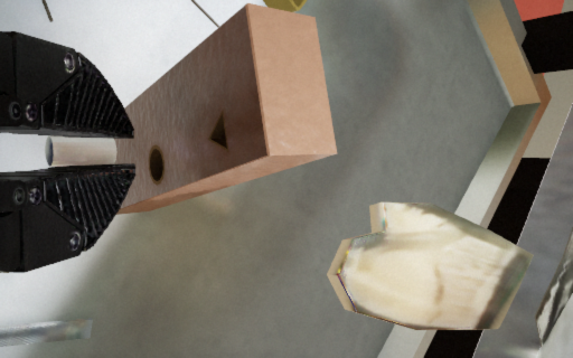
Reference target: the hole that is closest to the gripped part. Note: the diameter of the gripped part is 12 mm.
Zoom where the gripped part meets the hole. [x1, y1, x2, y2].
[40, 70, 200, 230]
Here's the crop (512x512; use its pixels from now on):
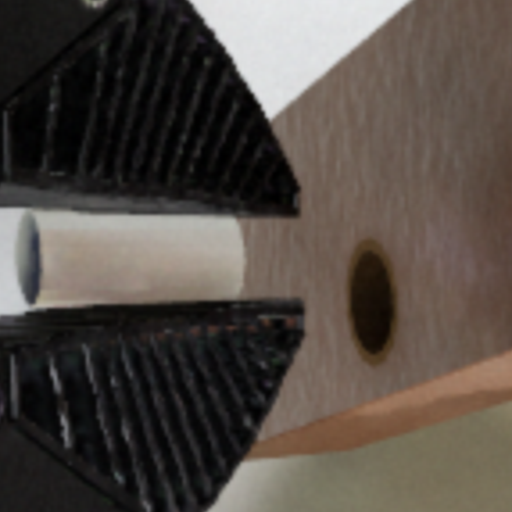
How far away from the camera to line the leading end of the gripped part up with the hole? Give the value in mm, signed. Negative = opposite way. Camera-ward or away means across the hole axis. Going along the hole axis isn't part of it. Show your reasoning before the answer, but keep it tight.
Leading end at (232, 257), hole at (371, 302)
Gap along the axis ≈ 18.3 mm
Pushed straight in, it lands at (363, 255)
Its miss has a component of 5.2 px farther from the camera
Scale that way ≈ 2.89 px/mm
Offset = 5.2 / 2.89 = 1.8 mm
Answer: -1.8
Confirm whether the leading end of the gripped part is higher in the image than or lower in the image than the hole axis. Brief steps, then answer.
Leading end at (232, 257), hole at (371, 302)
Gap along the axis ≈ 18.3 mm
Pushed straight in, it lands at (363, 255)
Its miss has a component of 47.3 px up in the image
Scale that way ≈ 7.16 px/mm
Offset = 47.3 / 7.16 = 6.6 mm
Answer: Higher
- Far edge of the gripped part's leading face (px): (216, 258)
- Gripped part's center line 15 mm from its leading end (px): (112, 258)
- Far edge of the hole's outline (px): (350, 302)
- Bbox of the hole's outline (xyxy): [350, 250, 392, 354]
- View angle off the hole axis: 67°
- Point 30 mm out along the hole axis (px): (146, 311)
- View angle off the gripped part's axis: 71°
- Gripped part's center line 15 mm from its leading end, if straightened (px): (112, 260)
